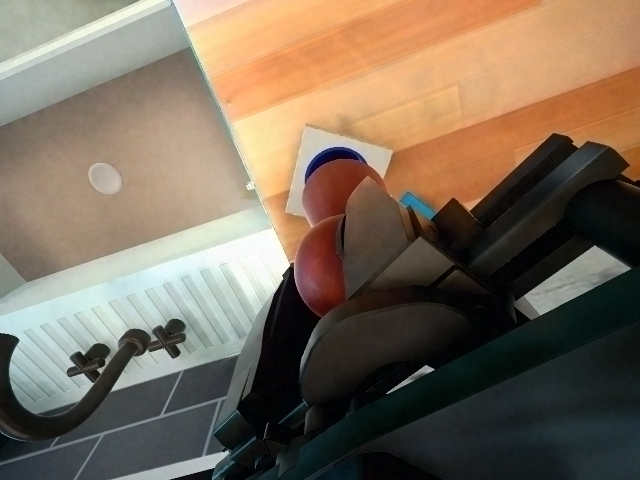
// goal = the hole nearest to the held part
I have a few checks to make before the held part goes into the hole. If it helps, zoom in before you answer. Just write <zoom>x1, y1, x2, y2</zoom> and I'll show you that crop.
<zoom>270, 80, 450, 260</zoom>
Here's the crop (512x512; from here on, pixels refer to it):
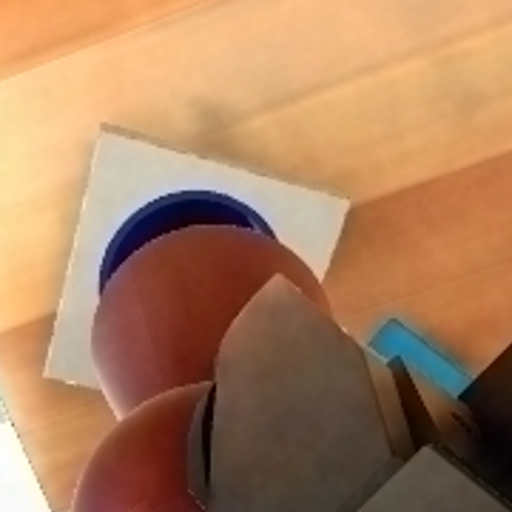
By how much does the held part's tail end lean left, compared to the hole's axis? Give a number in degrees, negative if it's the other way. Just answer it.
6
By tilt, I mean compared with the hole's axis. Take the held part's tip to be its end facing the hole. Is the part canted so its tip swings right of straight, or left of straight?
Right
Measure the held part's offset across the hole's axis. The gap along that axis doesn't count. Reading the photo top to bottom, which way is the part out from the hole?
Toward the top
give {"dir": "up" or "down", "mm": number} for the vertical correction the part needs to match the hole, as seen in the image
{"dir": "down", "mm": 6.7}
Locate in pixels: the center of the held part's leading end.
(211, 343)
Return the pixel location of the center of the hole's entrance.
(193, 288)
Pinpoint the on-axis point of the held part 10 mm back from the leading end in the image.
(212, 367)
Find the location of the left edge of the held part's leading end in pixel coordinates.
(92, 340)
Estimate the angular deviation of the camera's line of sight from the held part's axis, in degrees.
21
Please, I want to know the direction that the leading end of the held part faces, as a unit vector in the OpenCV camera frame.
[0.06, -0.48, 0.88]
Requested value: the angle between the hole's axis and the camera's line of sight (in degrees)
14
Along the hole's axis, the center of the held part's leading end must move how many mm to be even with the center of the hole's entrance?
Can't tell exactly when looking along the axis: about 60 to 82 mm. A side view would settle it.
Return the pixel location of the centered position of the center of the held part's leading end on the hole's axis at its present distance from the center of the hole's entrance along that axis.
(233, 382)
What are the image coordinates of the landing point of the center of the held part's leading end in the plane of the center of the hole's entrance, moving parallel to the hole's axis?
(177, 261)
